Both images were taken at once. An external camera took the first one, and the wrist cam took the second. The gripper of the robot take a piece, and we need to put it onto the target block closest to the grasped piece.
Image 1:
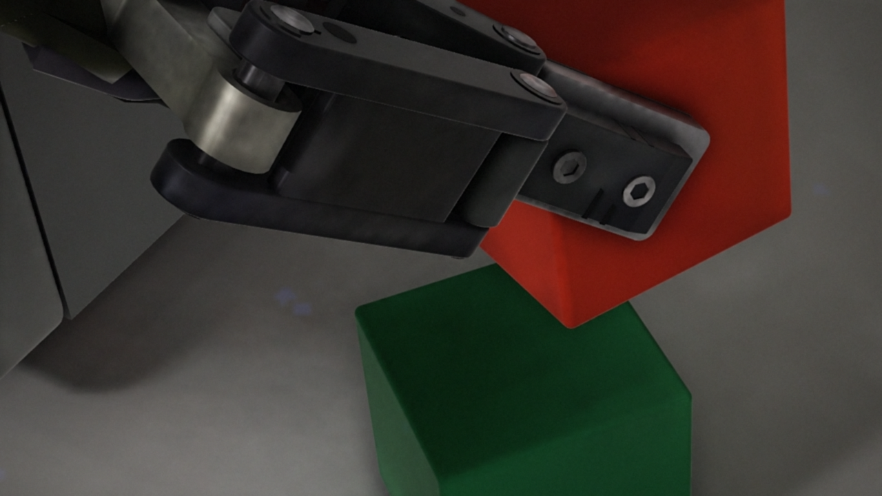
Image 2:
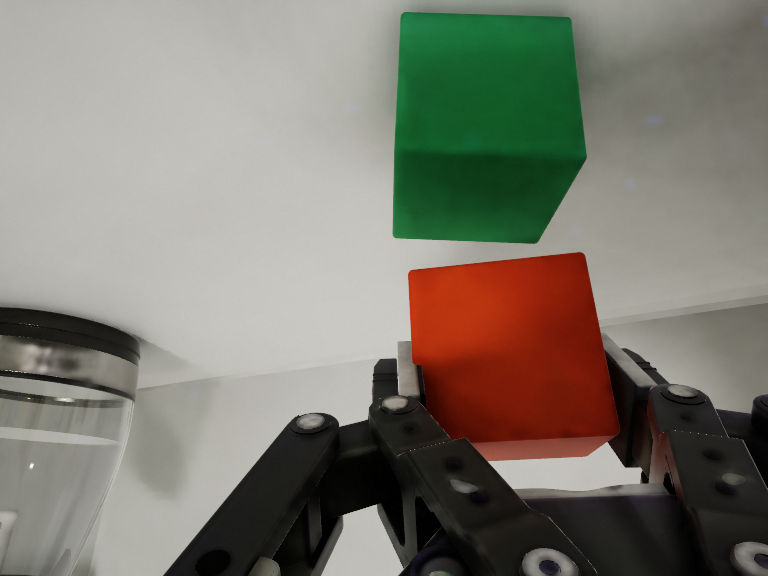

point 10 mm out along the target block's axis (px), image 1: (514, 309)

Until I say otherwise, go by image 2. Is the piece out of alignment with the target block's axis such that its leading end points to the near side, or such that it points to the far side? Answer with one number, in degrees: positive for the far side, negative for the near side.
1.4
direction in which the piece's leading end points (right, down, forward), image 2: [-0.03, -0.91, 0.40]

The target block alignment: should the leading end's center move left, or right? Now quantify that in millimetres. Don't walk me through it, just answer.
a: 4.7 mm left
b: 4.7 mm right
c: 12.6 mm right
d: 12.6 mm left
a

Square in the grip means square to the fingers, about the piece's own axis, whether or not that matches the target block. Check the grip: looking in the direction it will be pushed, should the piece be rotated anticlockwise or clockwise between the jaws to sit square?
It should be rotated clockwise between the jaws.

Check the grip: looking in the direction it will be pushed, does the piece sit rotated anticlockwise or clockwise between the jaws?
It sits rotated anticlockwise between the jaws.
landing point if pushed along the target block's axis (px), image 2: (492, 241)
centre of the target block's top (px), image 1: (517, 348)

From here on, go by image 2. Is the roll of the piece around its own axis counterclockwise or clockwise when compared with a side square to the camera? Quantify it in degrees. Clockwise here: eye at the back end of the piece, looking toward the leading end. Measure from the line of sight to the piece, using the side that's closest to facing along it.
2.5 deg clockwise
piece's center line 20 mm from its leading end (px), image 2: (500, 352)
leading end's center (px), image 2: (493, 292)
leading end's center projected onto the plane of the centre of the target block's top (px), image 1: (608, 282)
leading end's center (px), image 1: (606, 210)
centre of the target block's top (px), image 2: (476, 205)

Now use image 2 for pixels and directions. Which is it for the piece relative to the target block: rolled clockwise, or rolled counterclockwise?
counterclockwise

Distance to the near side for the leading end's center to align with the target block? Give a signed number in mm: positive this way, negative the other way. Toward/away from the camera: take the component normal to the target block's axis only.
24.0

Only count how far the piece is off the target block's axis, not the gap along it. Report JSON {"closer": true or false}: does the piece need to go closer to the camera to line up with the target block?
{"closer": true}

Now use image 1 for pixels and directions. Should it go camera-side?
Yes.

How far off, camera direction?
16.6 mm too far from the camera.
